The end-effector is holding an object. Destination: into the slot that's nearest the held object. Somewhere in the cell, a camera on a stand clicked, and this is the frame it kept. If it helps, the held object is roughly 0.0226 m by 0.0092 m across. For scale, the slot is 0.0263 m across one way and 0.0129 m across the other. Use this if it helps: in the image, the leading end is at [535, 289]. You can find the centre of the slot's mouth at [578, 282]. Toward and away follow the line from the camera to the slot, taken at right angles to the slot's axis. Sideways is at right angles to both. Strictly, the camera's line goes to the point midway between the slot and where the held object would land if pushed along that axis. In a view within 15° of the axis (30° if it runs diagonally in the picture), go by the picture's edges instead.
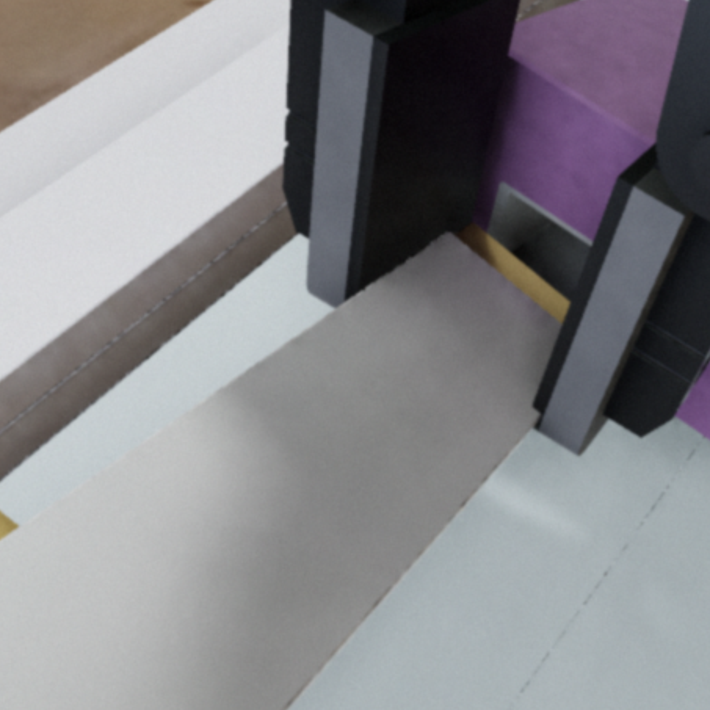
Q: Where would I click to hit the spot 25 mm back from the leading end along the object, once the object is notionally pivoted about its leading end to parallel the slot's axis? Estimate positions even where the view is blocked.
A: [395, 395]

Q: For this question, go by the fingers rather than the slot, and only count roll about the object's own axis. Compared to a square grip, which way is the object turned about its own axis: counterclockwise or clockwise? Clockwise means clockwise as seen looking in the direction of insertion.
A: Clockwise

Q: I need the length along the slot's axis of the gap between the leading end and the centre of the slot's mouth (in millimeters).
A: 6.0

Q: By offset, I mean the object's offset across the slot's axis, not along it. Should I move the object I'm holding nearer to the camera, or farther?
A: I should move it nearer.

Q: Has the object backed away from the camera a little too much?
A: Yes

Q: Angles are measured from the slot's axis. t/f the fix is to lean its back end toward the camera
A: false

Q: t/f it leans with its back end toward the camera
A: true

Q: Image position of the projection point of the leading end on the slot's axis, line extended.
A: [551, 303]

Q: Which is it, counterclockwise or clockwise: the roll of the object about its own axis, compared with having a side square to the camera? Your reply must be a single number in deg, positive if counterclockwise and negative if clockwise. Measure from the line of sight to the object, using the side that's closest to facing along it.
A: 10

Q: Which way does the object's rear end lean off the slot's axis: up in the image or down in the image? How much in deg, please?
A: 3 degrees down

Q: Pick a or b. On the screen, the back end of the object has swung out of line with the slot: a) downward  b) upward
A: a

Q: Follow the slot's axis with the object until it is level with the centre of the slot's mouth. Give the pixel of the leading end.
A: [562, 269]

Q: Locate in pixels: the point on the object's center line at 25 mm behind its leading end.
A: [414, 398]

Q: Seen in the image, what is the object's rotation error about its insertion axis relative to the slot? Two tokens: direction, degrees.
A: clockwise 11

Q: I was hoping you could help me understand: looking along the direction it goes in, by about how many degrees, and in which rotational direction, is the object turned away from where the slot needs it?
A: 11° clockwise

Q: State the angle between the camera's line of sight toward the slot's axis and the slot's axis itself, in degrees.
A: 45
